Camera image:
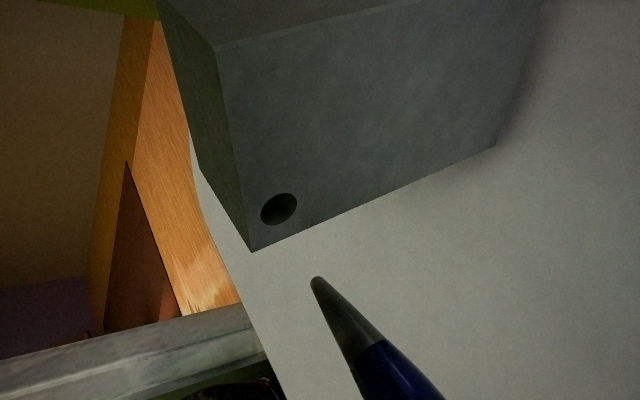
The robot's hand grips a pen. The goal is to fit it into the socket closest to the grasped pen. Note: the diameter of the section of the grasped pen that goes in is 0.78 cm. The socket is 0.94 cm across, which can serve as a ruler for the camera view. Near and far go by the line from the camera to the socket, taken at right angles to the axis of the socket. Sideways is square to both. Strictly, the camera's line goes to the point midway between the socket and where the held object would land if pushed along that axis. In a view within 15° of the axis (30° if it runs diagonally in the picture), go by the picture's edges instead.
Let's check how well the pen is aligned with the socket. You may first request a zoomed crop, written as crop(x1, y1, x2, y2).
crop(180, 100, 480, 400)
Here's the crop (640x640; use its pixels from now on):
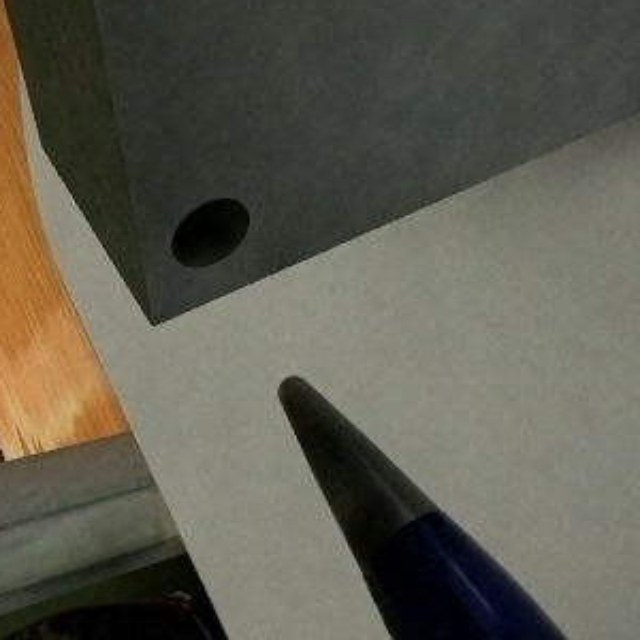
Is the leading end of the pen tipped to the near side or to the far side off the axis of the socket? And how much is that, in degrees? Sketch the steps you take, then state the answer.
If it were straight, the pen would be seen about 59° from end-on
It's seen about 60° from end-on
Its back end leans 60 - 59 = 1° to the far side, so its leading end points to the near side
Final answer: 1° to the near side
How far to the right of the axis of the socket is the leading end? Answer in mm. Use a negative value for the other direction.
-2.6
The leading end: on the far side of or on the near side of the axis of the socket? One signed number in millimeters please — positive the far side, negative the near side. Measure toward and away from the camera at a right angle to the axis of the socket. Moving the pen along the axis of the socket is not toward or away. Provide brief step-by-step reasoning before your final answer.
Leading end at [288, 384], socket at [211, 233]
Gap along the axis ≈ 20.0 mm
Pushed straight in, it lands at [195, 253]
Its miss has a component of 6.3 px to the far side
Scale that way ≈ 6.06 px/mm
Offset = 6.3 / 6.06 = 1.0 mm
Final answer: 1.0
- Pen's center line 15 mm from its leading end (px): [379, 509]
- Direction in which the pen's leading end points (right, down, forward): [-0.52, -0.59, 0.62]
